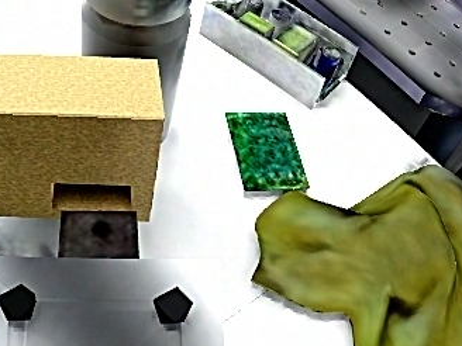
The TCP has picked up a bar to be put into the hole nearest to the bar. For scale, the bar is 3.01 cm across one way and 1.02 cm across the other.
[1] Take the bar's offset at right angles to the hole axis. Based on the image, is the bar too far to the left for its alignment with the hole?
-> No

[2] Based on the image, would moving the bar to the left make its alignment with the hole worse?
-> No

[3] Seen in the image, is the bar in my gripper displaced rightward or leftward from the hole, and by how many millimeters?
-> Rightward, 3.0 mm

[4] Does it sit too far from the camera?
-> No.
